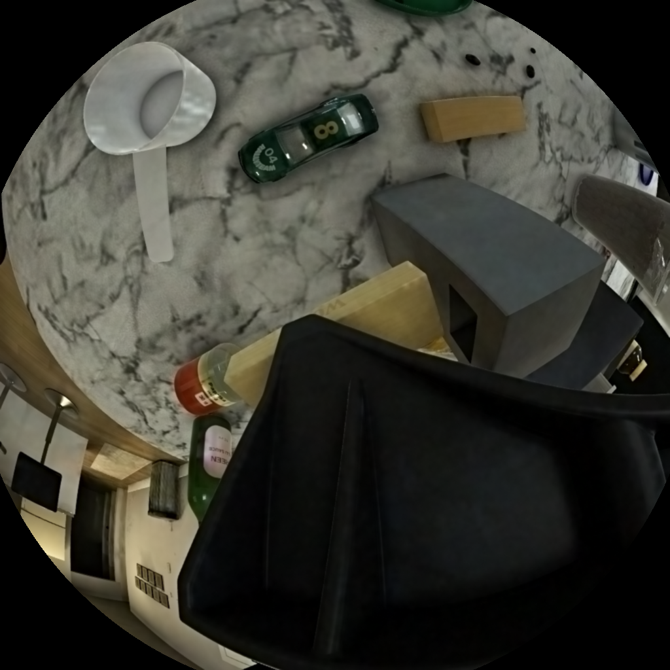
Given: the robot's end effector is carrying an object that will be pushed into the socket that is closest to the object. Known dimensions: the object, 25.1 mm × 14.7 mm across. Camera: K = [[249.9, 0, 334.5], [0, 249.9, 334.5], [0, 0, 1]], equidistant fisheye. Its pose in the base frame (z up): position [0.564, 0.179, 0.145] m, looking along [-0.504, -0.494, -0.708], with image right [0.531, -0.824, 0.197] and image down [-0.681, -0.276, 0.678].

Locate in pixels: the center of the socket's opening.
[461, 325]
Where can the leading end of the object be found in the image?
[427, 297]
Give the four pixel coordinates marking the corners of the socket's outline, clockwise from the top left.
[448, 282], [477, 315], [470, 364], [449, 333]
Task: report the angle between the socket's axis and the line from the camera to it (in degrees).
68.6 degrees
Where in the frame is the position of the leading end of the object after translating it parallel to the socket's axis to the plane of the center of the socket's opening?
[451, 287]
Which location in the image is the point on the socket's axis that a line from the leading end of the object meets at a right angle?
[438, 336]
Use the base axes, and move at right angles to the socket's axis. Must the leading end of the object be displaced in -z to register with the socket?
no
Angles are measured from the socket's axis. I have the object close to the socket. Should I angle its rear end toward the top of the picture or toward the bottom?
Top
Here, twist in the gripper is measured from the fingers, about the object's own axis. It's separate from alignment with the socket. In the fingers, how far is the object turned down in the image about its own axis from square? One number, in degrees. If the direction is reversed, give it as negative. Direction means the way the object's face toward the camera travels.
-12.3
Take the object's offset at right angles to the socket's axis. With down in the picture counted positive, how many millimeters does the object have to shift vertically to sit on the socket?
14 mm
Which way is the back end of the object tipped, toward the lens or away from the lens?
Away from the lens
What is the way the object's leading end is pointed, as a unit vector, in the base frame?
[0.85, -0.52, -0.03]
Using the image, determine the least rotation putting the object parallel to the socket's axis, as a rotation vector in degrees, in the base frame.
[-1, -1, -5]
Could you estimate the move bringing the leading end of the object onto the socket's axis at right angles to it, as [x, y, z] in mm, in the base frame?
[-8.1, -10.8, 6.8]
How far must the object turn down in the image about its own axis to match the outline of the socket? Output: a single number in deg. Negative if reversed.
12.6
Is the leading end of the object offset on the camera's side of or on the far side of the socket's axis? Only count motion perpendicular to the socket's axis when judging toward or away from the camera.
camera's side
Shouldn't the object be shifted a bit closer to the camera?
No
